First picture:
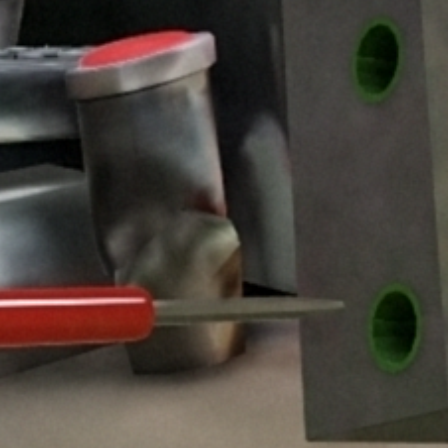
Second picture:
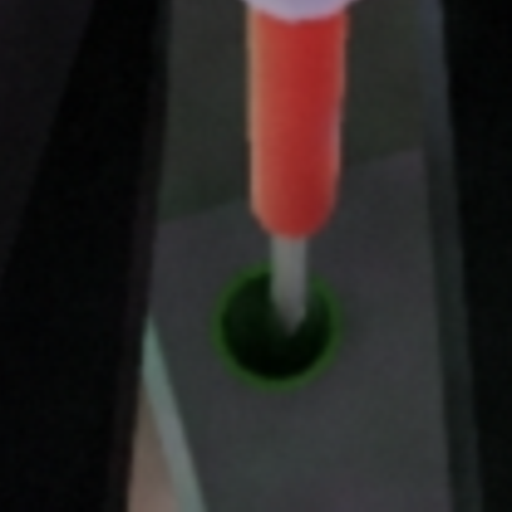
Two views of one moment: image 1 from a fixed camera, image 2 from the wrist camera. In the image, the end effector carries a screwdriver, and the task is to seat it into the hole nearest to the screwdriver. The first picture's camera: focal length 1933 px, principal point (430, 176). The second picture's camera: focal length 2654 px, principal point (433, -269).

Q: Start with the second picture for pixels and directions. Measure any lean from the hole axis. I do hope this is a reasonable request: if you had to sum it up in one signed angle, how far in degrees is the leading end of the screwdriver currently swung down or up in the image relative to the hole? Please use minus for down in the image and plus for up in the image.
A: -5°

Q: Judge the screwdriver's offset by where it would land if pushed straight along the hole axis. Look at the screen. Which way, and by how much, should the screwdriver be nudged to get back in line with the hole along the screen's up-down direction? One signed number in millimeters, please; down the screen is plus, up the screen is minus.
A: -2 mm

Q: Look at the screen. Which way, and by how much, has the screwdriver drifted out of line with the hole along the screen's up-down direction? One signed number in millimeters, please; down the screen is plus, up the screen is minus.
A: +2 mm

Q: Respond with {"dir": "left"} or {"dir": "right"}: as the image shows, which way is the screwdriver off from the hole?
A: {"dir": "right"}

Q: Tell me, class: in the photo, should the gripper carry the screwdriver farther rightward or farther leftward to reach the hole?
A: It should carry it farther leftward.
